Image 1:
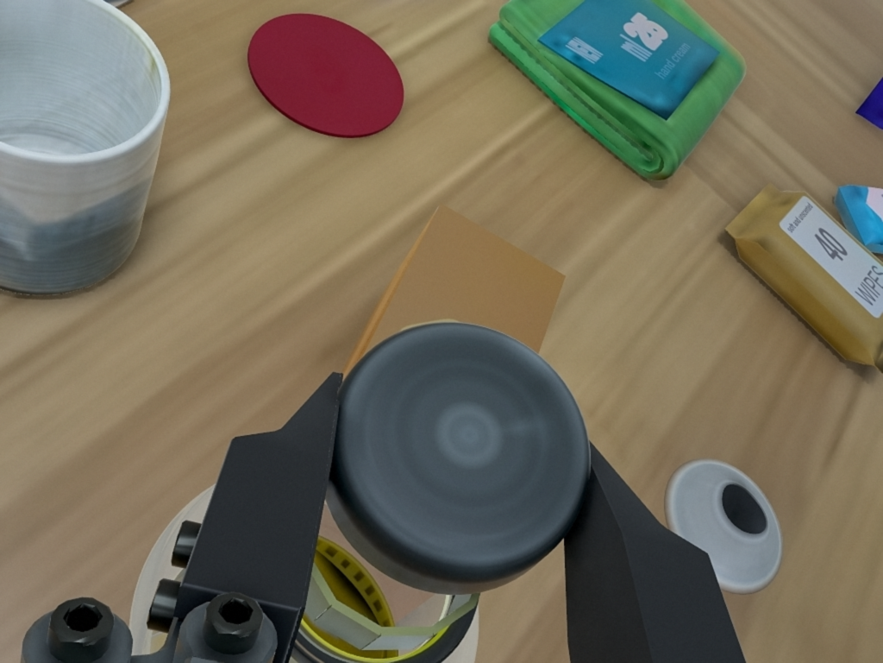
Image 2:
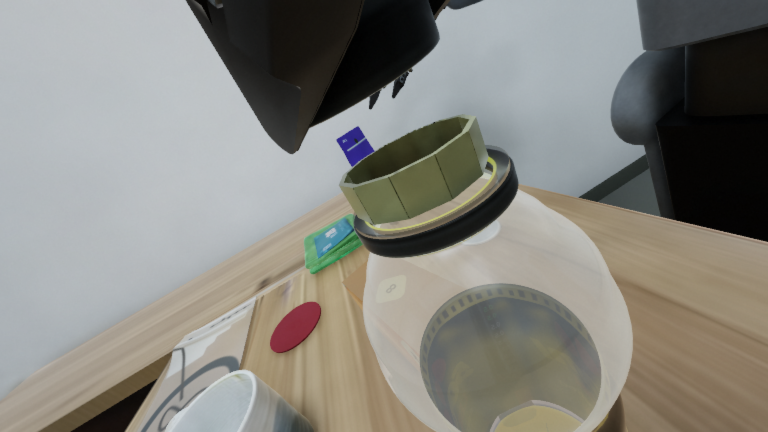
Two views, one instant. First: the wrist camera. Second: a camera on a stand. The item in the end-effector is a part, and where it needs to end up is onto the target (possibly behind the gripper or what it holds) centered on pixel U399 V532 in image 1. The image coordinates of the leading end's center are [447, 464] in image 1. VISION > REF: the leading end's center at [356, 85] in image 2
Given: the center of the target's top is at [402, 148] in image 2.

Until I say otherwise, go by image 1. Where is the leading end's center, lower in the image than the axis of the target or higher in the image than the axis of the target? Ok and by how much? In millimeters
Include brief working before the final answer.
Leading end at [447, 464], target at [399, 532]
Gap along the axis ≈ 17.2 mm
Pushed straight on, it lands at [408, 502]
Its miss has a component of 30.7 px toward the top of the picture
Scale that way ≈ 5.57 px/mm
Offset = 30.7 / 5.57 = 5.5 mm
Answer: Higher, 5.5 mm

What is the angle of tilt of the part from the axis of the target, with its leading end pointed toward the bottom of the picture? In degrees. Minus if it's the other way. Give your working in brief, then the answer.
Leading end at [447, 464]
10 mm back along its center line: [463, 442]
If it were straight, that would be at [473, 438]
The difference has a component of 5.6 px toward the bottom of the picture
At about 6.07 px/mm, that's 5.6 / 6.07 = 0.9 mm
Its tail end leans asin(0.9 / 10) = 5° that way, so its leading end points toward the top of the picture
Answer: -5

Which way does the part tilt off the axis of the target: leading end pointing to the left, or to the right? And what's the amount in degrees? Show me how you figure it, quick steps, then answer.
Leading end at [447, 464]
10 mm back along its center line: [463, 442]
If it were straight, that would be at [473, 438]
The difference has a component of 10.2 px to the left
At about 6.21 px/mm, that's 10.2 / 6.21 = 1.6 mm
Its tail end leans asin(1.6 / 10) = 9° that way, so its leading end points to the right
Answer: Right, 9°
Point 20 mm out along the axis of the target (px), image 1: [445, 488]
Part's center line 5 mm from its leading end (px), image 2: [345, 63]
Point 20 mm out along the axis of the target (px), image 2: [363, 63]
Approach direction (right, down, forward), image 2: [0.45, 0.80, 0.39]
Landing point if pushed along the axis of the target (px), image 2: [388, 151]

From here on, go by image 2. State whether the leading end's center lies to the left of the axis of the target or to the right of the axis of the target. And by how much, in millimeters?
Left, 3.5 mm
